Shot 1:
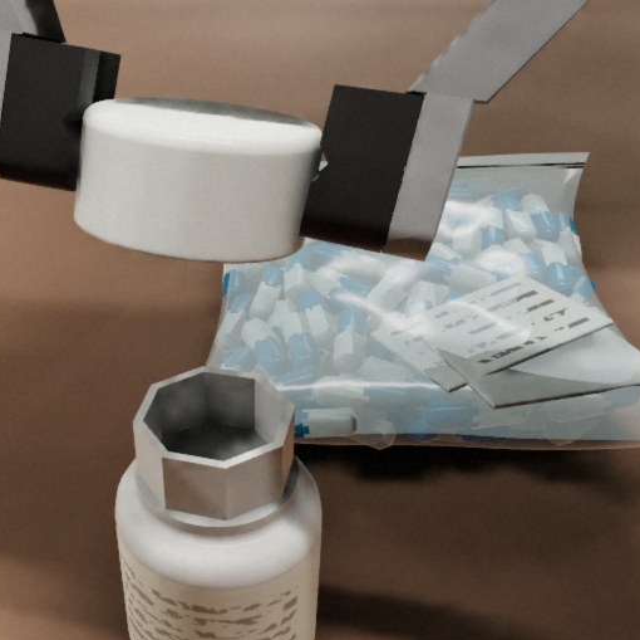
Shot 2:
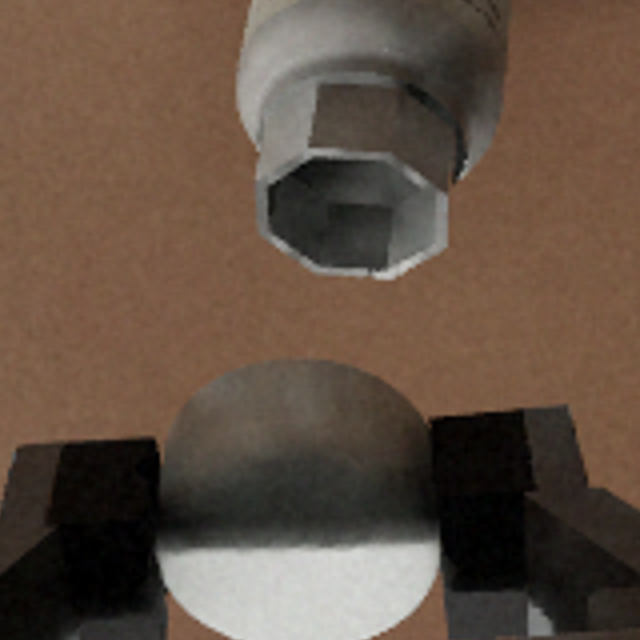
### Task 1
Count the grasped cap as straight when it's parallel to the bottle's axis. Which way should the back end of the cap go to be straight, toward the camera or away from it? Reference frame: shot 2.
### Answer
Away from the camera, by 16°.
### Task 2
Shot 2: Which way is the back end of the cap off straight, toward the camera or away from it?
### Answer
Toward the camera, by 16°.
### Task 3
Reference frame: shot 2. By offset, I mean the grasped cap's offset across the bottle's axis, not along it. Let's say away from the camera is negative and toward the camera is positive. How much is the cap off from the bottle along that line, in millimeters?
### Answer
-3.1 mm
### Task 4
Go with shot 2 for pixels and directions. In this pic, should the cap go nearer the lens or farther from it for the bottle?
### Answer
Nearer
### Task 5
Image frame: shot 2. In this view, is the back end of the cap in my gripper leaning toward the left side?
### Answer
No
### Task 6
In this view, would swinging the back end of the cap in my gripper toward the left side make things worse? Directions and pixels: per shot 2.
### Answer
No
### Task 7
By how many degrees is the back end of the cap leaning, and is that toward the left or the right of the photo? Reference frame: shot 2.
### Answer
5°, toward the right.
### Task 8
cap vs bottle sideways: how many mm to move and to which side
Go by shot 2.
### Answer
1.6 mm, right
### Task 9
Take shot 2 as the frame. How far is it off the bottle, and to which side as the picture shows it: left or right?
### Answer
1.6 mm to the left
